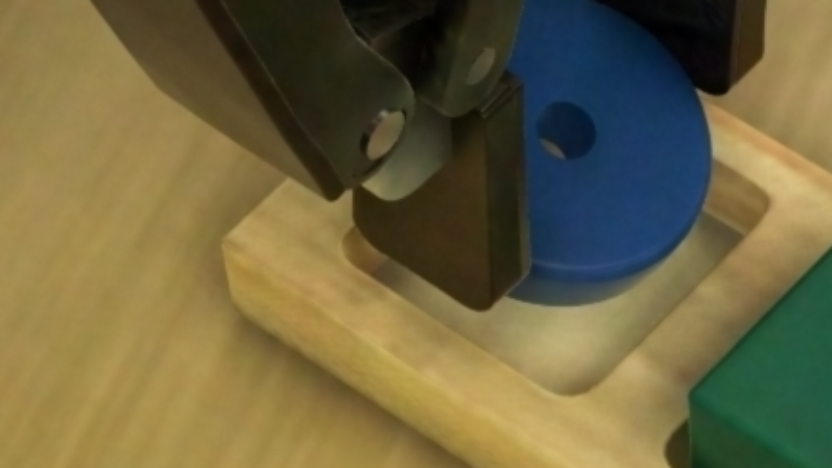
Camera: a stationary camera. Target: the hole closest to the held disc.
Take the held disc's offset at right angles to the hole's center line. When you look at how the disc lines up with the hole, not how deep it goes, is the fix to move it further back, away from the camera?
Yes
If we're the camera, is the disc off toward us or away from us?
toward us
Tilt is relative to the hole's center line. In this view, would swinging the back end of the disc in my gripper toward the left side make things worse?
No
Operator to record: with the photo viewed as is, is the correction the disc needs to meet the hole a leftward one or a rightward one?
Rightward
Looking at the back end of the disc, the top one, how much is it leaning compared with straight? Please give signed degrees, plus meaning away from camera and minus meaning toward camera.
-15°
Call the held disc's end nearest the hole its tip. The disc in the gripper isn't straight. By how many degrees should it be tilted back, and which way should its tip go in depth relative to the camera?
15°, tip toward the camera
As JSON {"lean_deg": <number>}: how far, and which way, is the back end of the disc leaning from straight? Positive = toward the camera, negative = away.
{"lean_deg": 15}
